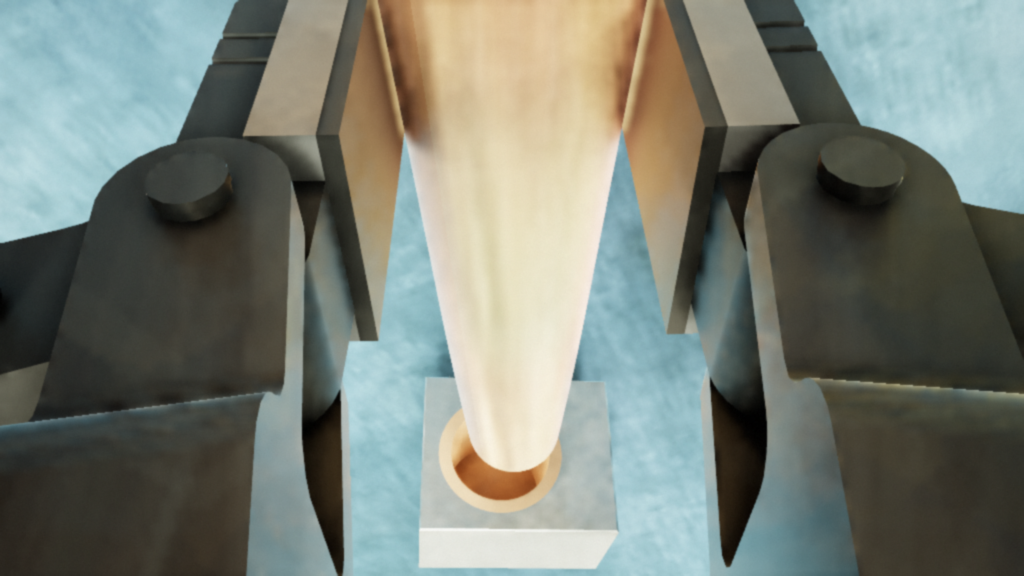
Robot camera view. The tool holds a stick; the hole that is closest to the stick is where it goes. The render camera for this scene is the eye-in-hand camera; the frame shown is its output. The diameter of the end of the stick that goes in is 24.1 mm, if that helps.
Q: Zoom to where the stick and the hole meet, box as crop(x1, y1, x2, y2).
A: crop(250, 156, 670, 576)
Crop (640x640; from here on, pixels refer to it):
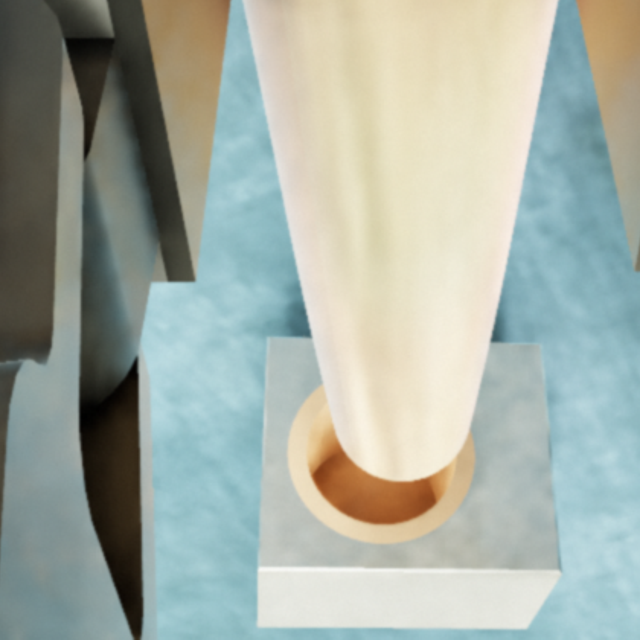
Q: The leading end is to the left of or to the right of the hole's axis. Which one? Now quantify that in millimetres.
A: 2 mm right
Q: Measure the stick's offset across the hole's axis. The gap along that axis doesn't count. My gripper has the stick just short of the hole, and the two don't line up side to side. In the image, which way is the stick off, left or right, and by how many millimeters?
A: Right, 2 mm
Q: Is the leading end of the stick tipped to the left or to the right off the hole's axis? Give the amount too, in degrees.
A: 4° right
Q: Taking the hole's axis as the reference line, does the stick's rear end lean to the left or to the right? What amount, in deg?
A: 4° left
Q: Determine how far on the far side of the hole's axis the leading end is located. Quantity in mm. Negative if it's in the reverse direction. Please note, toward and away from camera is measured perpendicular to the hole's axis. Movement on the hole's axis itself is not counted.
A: 1
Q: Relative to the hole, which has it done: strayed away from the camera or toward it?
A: away
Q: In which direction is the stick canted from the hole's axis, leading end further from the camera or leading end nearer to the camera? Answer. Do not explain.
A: further
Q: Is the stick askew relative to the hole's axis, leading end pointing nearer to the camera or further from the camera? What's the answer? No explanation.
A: further
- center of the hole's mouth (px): (381, 451)
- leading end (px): (402, 413)
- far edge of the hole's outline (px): (396, 384)
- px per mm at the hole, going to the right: 5.6
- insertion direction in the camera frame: [-0.09, 0.54, 0.84]
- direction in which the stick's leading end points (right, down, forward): [0.00, 0.41, 0.91]
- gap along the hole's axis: 15 mm
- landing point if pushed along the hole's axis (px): (393, 449)
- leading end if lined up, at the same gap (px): (389, 416)
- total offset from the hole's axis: 2 mm
